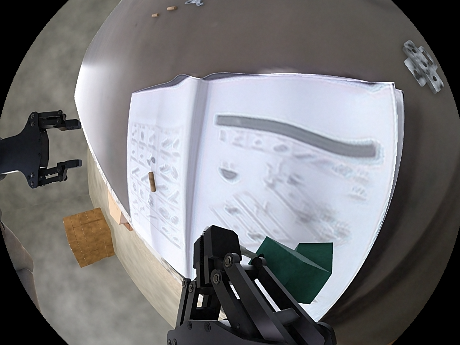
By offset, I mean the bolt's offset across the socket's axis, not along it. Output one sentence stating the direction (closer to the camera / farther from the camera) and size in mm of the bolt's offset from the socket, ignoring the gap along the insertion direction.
The bolt is 2.5 mm farther from the camera.
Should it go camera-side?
Yes.
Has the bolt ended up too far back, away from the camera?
Yes
